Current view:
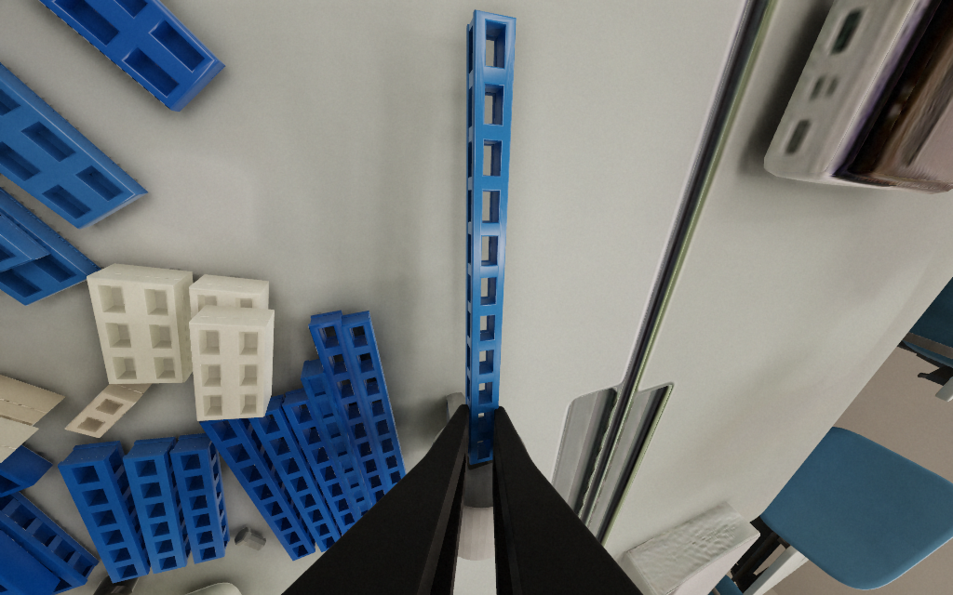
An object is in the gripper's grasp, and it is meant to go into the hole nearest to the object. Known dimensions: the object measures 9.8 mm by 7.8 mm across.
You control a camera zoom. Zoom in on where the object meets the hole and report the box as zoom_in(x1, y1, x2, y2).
zoom_in(410, 360, 570, 520)
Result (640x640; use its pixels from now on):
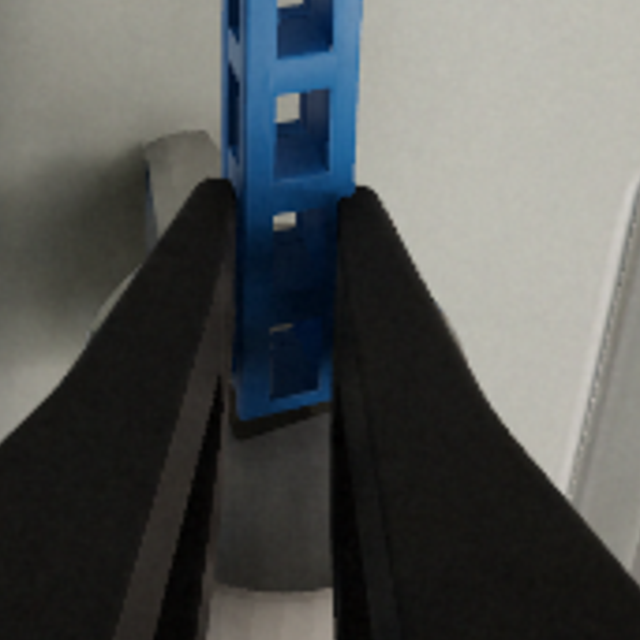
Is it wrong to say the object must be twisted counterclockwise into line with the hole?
No
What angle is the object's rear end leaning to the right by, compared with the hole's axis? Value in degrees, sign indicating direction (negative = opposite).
-2
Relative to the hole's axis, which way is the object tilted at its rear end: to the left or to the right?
left
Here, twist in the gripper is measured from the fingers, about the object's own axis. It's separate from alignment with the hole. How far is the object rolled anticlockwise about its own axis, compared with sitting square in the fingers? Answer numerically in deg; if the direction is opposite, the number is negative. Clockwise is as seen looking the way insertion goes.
19
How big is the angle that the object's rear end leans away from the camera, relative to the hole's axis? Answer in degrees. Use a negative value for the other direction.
7
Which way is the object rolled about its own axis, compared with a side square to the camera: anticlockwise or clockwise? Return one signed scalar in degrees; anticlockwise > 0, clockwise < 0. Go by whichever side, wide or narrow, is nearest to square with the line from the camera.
18
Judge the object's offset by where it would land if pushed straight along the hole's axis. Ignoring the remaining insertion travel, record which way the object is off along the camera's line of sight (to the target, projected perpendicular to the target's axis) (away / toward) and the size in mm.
Toward, 2.7 mm
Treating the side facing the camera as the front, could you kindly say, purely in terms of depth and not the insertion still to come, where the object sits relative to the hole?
In front of it
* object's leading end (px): (281, 376)
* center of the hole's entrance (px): (276, 379)
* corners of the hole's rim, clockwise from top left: (204, 354), (312, 322), (350, 405), (236, 442)
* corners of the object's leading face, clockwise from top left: (218, 355), (318, 332), (346, 398), (241, 423)
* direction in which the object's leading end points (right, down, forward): [-0.01, 0.95, 0.32]
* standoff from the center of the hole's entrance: 4.2 mm
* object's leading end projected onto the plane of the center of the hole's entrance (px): (279, 406)
